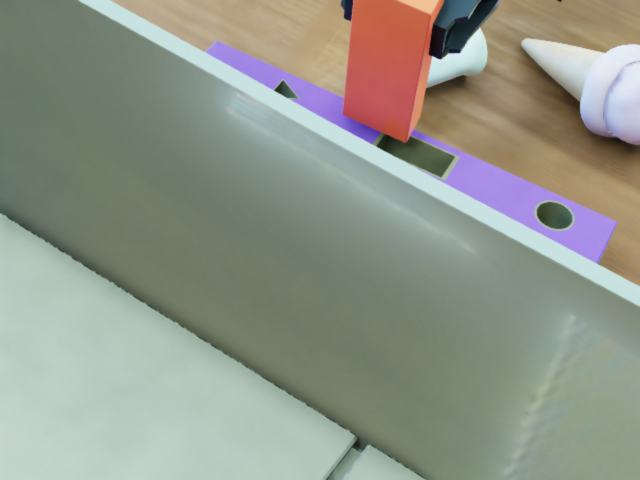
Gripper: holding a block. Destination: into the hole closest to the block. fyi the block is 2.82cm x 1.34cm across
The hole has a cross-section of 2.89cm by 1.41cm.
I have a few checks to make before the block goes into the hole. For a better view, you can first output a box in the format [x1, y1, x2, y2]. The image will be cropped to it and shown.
[260, 0, 510, 250]
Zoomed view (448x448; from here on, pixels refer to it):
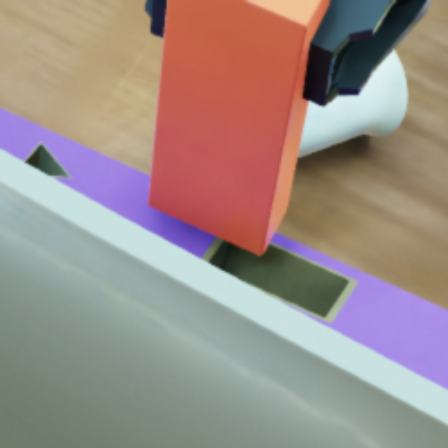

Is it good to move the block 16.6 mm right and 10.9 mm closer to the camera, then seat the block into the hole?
No. Tilt the block's top 17.7° farther from the camera, pivoting on its leading end. Twist it 2.3° clockwise, as seen from its top. Then make that move, and guide it straight in.

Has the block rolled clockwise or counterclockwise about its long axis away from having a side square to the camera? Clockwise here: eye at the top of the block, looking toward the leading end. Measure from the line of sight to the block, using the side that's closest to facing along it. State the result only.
Clockwise
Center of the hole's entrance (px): (278, 272)
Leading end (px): (216, 208)
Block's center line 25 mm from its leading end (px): (225, 148)
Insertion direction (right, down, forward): [-0.14, 0.66, 0.74]
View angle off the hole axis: 47.1°
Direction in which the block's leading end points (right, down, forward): [-0.03, 0.42, 0.91]
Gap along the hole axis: 4.1 mm
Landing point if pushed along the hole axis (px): (213, 221)
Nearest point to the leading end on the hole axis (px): (282, 259)
